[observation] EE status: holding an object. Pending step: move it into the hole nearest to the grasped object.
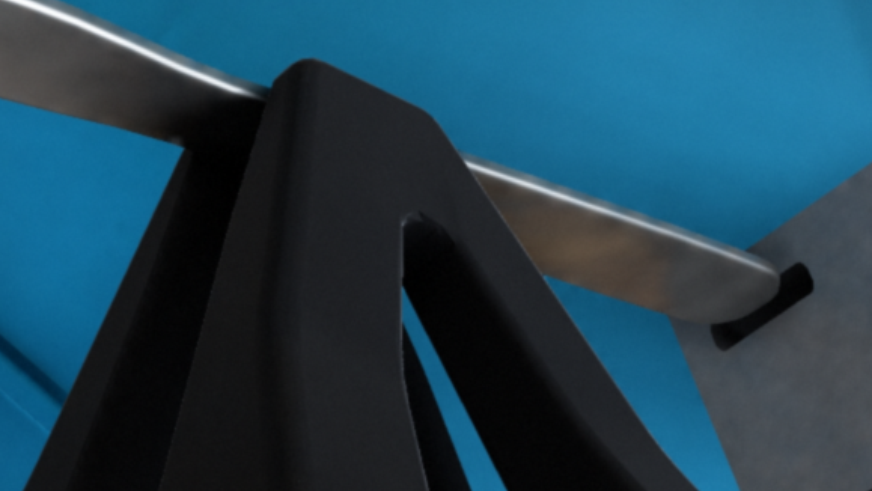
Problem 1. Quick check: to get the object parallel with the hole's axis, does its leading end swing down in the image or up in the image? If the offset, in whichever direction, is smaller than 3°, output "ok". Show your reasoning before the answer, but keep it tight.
Leading end at x=759, y=301
50 mm back along its center line: x=440, y=192
If it were straight, that would be at x=461, y=155
The difference has a component of 42.5 px down in the image
At about 11.89 px/mm, that's 42.5 / 11.89 = 3.6 mm
Its rear end leans asin(3.6 / 50) = 4° that way, so its leading end points up in the image
So: Down
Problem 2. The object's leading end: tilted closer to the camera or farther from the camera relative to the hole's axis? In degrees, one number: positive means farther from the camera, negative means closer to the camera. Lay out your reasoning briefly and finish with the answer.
Leading end at x=759, y=301
50 mm back along its center line: x=440, y=192
If it were straight, that would be at x=461, y=155
The difference has a component of 4.3 px farther from the camera
At about 8.34 px/mm, that's 4.3 / 8.34 = 0.5 mm
Its rear end leans asin(0.5 / 50) = 1° that way, so its leading end points closer to the camera
So: -1
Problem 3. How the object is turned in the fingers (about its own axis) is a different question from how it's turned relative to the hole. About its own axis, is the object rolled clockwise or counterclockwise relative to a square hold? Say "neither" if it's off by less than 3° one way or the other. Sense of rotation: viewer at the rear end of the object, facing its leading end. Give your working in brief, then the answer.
Across its leading end, its midline runs from x=734, y=318 to x=785, y=284
Square in the fingers, that would run from x=733, y=317 to x=785, y=285
So it's rolled about 1° counterclockwise
So: neither
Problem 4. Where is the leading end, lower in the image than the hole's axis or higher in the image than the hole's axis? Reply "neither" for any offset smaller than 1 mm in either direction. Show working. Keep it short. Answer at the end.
Leading end at x=759, y=301, hole at x=761, y=306
Gap along the axis ≈ 0.6 mm
Pushed straight in, it lands at x=762, y=303
Its miss has a component of 3.8 px up in the image
Scale that way ≈ 9.42 px/mm
Offset = 3.8 / 9.42 = 0.4 mm
So: neither
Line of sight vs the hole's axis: 34°
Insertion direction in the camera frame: [0.58, 0.37, 0.72]
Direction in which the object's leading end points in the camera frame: [0.62, 0.31, 0.72]
